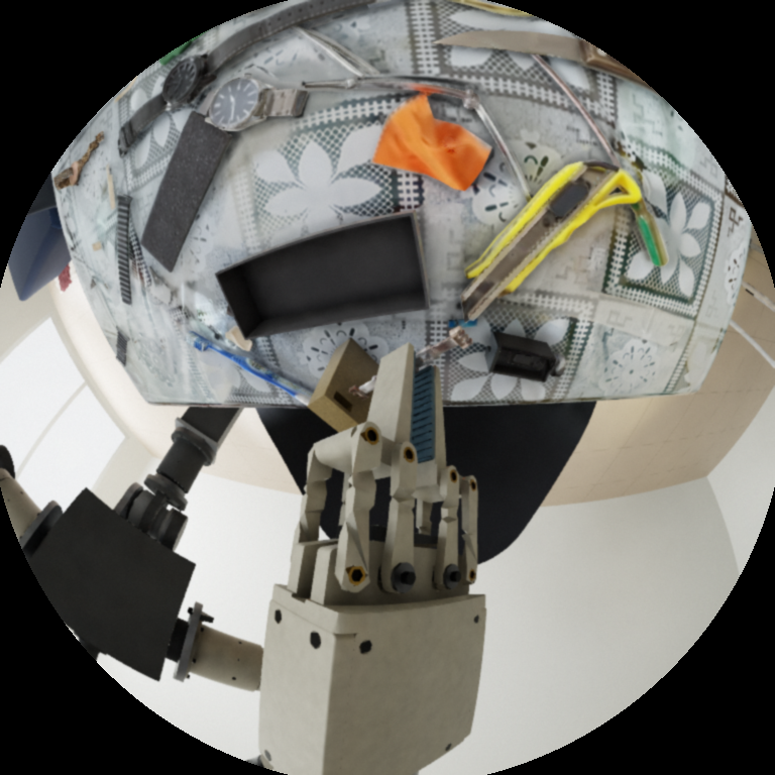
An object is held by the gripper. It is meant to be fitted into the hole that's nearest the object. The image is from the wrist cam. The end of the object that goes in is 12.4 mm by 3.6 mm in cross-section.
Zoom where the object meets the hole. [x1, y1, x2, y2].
[300, 340, 410, 450]
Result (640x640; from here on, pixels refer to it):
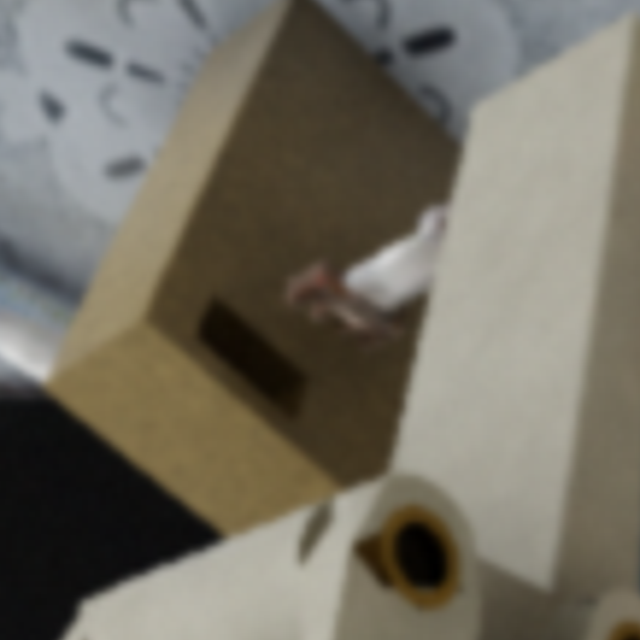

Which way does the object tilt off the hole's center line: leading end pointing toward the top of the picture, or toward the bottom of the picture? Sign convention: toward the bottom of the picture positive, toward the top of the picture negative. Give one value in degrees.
-2

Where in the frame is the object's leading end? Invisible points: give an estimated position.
[327, 316]

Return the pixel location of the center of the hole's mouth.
[254, 358]

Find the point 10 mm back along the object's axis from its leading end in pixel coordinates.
[388, 283]

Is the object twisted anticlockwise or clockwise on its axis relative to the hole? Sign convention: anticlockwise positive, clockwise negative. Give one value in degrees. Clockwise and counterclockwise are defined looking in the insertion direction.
13

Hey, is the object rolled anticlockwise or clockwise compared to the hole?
anticlockwise

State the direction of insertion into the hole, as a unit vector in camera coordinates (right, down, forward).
[-0.75, 0.42, 0.50]

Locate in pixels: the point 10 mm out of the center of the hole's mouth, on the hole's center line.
[313, 323]

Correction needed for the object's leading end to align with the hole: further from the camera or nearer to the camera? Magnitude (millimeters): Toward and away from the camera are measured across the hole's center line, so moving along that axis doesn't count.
nearer, 0.9 mm

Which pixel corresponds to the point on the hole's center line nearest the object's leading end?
[322, 317]

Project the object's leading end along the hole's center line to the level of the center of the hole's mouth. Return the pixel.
[259, 357]
